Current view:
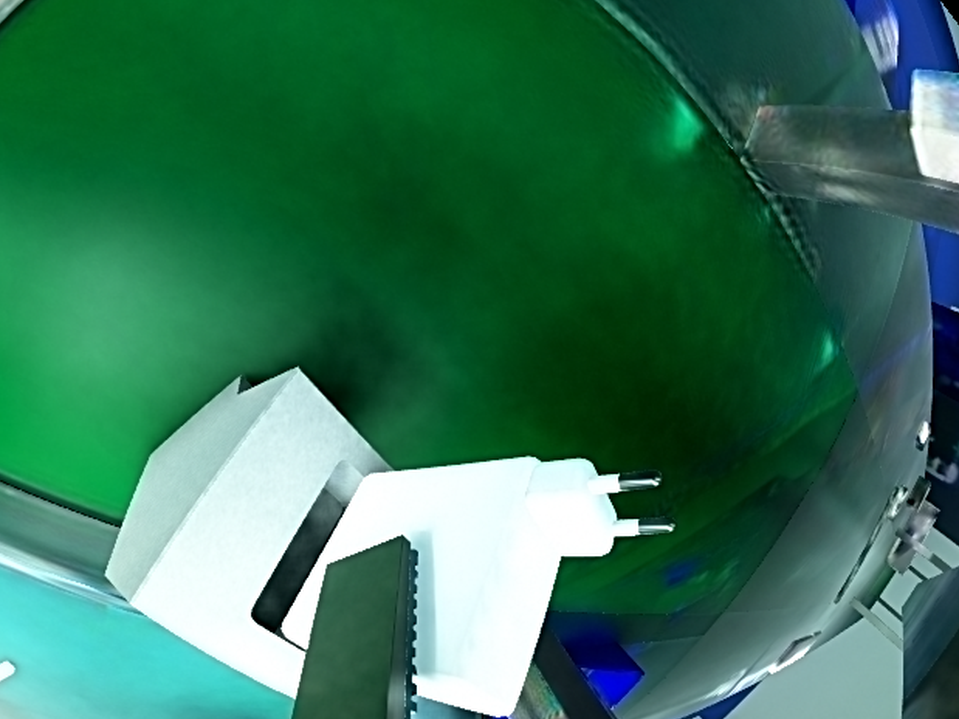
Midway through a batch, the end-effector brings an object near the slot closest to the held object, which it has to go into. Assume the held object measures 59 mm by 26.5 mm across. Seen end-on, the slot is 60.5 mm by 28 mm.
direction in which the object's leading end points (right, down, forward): [-0.75, 0.16, 0.64]
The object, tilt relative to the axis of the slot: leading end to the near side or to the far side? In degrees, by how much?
1 degree to the near side
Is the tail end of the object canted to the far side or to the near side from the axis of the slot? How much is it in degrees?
1 degree to the far side
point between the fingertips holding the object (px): [407, 592]
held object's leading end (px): [349, 568]
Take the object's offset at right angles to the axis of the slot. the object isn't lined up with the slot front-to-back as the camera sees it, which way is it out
back, away from the camera
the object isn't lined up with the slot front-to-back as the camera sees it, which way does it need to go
forward, toward the camera
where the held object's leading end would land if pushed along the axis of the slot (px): [340, 567]
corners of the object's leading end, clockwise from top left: [364, 473], [407, 518], [335, 664], [276, 629]
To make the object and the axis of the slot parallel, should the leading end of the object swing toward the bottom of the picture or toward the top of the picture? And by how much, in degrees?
0 degrees
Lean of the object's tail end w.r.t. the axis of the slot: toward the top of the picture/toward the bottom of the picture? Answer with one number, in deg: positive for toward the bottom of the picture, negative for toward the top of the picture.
0
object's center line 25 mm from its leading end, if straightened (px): [405, 576]
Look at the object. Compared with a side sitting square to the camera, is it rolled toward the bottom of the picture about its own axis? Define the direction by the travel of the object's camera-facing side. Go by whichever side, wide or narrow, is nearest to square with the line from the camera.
no
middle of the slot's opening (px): [327, 556]
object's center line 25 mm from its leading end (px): [407, 575]
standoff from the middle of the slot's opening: 5 mm
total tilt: 1 degree
